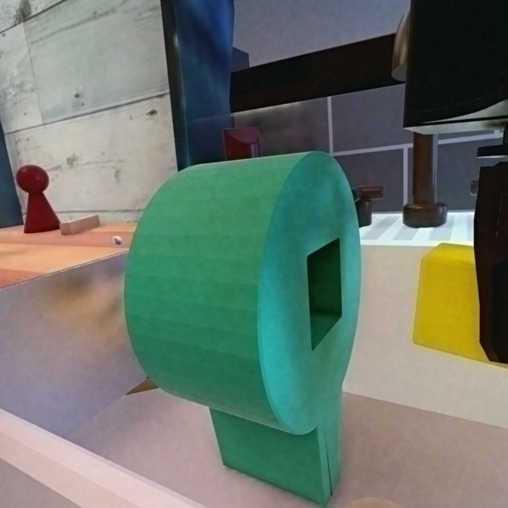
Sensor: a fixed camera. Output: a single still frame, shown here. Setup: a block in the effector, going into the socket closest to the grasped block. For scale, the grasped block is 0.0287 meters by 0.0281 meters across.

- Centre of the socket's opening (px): (326, 290)
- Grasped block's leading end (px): (426, 289)
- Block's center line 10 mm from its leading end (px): (460, 295)
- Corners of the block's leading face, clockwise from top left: (420, 256), (439, 241), (430, 315), (411, 344)
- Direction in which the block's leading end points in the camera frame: [-0.80, -0.14, 0.58]
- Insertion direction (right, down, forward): [-0.86, -0.04, 0.51]
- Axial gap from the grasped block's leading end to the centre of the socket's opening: 33.5 mm
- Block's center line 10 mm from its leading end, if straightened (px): (460, 292)
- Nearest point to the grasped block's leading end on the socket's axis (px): (425, 298)
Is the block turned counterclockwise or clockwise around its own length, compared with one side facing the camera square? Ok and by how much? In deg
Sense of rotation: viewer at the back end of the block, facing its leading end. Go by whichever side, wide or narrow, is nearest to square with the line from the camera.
Counterclockwise, 17°
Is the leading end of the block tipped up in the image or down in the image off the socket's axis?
Up
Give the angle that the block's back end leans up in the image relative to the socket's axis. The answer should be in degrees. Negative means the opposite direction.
-6
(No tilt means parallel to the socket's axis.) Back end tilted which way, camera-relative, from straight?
Toward the camera.
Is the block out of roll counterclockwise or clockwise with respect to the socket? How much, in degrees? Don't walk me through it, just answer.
Clockwise, 2°
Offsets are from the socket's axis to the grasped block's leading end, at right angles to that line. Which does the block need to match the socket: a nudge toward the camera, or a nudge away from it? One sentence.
It needs a nudge toward the camera.
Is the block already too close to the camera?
No
